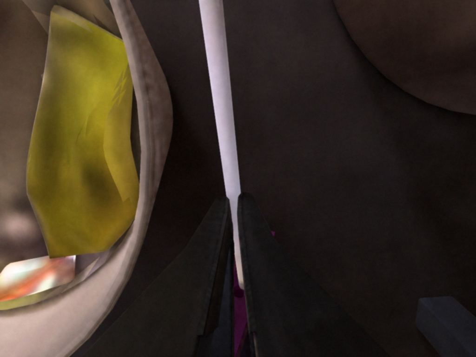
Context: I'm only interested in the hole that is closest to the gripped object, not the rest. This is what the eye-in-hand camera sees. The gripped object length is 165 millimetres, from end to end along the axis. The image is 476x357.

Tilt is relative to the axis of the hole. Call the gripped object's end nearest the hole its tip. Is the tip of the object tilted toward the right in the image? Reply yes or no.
yes

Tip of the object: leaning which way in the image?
Right

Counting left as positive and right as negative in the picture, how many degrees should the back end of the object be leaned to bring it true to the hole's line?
-3°

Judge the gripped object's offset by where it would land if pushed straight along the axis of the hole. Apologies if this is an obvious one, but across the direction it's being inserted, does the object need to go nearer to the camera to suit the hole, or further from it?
nearer

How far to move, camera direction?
2 mm toward the camera.

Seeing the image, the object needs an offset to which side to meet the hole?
The left

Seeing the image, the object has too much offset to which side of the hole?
The right

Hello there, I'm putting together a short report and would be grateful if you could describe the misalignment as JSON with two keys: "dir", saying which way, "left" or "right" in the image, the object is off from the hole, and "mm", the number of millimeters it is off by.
{"dir": "right", "mm": 3}
